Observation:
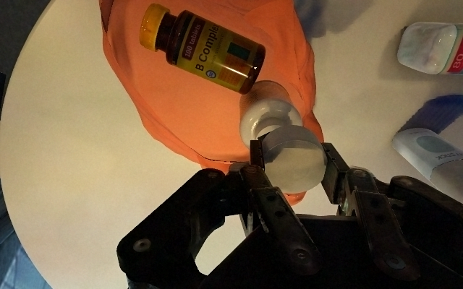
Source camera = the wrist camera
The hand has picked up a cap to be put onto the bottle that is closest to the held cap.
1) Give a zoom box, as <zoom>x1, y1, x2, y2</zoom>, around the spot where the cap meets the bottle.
<zoom>180, 60, 350, 230</zoom>
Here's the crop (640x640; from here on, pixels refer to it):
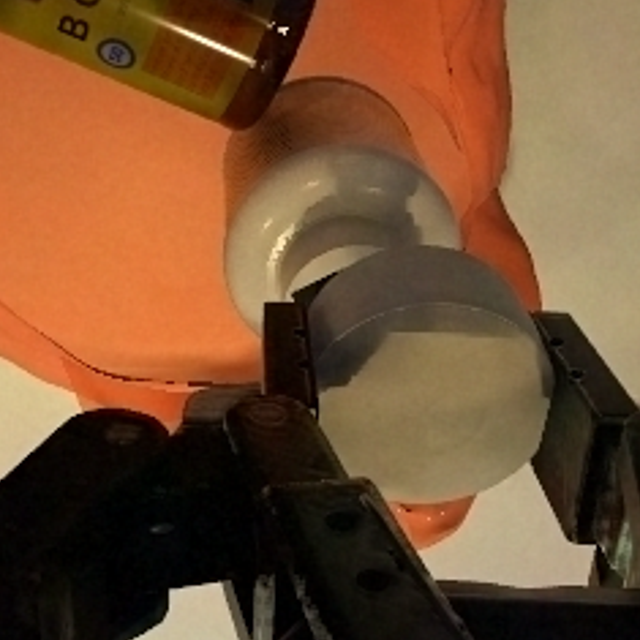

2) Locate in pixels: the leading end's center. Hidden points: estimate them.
x=412, y=343

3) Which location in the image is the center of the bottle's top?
x=354, y=311

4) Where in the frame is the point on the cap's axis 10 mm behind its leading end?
x=419, y=377

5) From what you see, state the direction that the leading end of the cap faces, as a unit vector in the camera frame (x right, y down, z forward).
[0.06, -0.54, 0.84]

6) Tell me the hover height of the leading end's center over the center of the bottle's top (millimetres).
42

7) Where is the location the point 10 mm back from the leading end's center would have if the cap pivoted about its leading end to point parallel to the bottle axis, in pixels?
x=423, y=373

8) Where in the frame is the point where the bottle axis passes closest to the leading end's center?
x=384, y=420

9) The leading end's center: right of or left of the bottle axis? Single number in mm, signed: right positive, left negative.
9

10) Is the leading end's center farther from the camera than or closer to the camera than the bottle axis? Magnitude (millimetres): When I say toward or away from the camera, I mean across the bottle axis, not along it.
14 mm closer

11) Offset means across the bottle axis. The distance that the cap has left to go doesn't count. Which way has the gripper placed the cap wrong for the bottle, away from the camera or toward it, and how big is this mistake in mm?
Toward the camera, 14 mm.

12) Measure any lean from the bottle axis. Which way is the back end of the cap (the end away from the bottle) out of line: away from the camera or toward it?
Away from the camera

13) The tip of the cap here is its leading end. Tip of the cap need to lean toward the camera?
No
